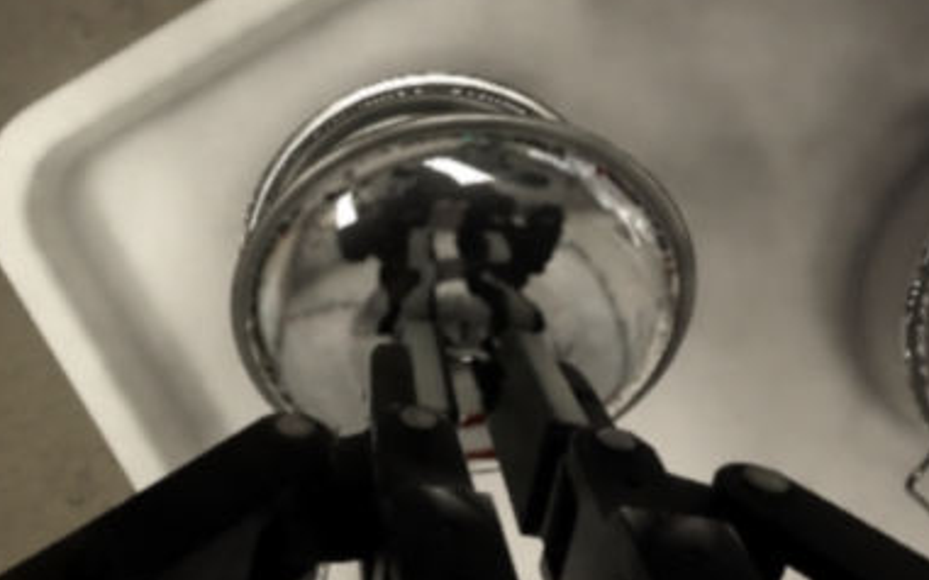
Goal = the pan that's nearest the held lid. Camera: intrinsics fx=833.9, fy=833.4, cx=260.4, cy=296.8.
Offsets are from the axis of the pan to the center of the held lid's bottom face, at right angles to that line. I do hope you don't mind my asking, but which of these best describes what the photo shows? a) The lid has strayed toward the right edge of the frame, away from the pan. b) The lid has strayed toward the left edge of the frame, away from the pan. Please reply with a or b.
a
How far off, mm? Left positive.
-3 mm
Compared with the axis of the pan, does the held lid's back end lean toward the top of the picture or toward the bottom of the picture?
down
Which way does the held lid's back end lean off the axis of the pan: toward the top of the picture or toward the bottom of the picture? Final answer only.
down
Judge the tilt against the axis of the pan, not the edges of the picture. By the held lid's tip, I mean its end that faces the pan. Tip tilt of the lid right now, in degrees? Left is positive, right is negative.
+3°
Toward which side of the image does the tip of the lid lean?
Left
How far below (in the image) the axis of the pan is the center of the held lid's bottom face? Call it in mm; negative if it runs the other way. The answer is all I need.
+3
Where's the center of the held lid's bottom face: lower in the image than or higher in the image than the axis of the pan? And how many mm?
lower, 3 mm
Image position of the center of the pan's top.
[427, 271]
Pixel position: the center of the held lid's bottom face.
[453, 317]
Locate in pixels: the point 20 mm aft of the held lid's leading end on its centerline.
[464, 379]
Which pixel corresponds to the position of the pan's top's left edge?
[237, 266]
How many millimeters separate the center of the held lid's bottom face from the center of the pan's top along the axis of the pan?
Hard to tell from nearly end-on: probably 27 to 50 mm. A side view would help.
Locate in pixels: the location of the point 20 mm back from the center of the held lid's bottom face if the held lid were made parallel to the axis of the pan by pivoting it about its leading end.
[462, 341]
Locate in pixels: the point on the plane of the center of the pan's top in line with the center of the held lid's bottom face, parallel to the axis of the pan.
[441, 283]
